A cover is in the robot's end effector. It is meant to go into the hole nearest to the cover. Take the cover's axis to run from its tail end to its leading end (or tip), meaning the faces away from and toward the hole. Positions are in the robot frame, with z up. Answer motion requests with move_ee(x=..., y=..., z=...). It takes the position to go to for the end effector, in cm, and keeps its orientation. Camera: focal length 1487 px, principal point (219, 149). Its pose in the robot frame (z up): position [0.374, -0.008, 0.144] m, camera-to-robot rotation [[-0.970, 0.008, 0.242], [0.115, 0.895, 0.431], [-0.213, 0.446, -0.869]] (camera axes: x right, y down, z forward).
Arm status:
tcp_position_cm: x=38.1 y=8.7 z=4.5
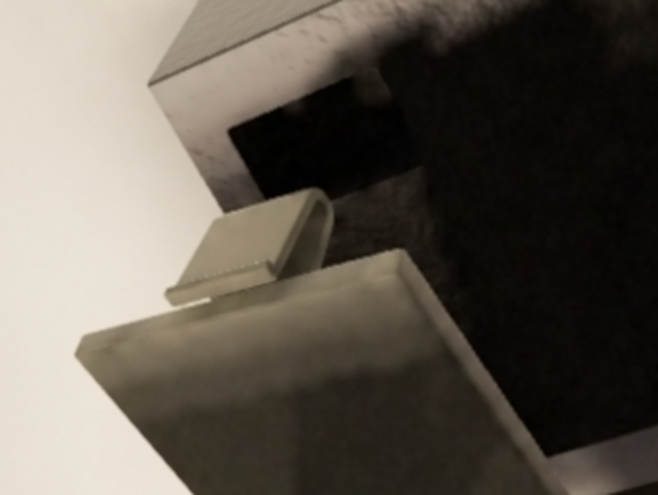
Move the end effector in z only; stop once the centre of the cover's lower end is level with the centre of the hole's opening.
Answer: move_ee(x=38.1, y=8.7, z=3.2)
